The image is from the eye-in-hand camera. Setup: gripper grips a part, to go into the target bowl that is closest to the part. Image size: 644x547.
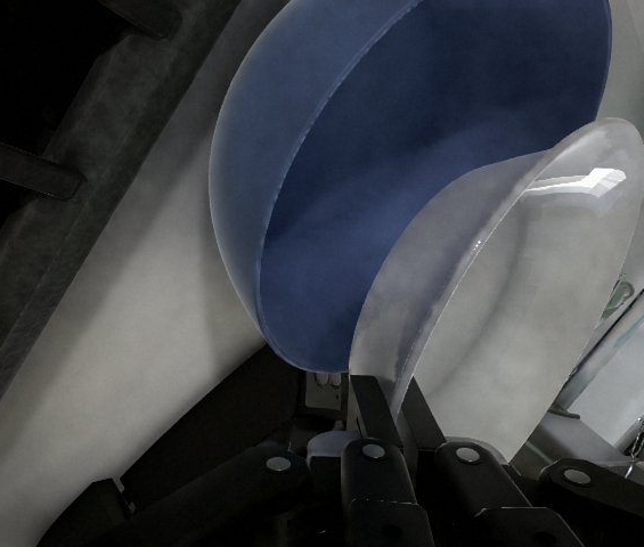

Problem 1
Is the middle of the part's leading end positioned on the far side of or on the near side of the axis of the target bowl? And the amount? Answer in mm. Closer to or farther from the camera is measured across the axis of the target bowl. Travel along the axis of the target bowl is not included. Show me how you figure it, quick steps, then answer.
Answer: Leading end at (435, 297), target bowl at (446, 195)
Gap along the axis ≈ 28.3 mm
Pushed straight in, it lands at (378, 250)
Its miss has a component of 20.6 px to the near side
Scale that way ≈ 1.39 px/mm
Offset = 20.6 / 1.39 = 14.8 mm
Answer: 14.8 mm to the near side

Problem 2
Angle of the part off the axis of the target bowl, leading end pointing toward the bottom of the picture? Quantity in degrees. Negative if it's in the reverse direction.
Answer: 10

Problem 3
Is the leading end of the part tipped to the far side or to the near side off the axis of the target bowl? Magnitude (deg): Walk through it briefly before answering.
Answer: Leading end at (435, 297)
30 mm back along its center line: (518, 340)
If it were straight, that would be at (507, 354)
The difference has a component of 0.3 px to the far side
At about 1.05 px/mm, that's 0.3 / 1.05 = 0.3 mm
Its tail end leans asin(0.3 / 30) = 1° that way, so its leading end points to the near side
Answer: 1° to the near side
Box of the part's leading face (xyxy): [346, 168, 511, 412]
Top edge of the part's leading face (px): (501, 178)
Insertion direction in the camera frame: [-0.58, -0.56, 0.59]
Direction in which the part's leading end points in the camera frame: [-0.68, -0.42, 0.60]
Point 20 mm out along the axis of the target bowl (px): (488, 224)
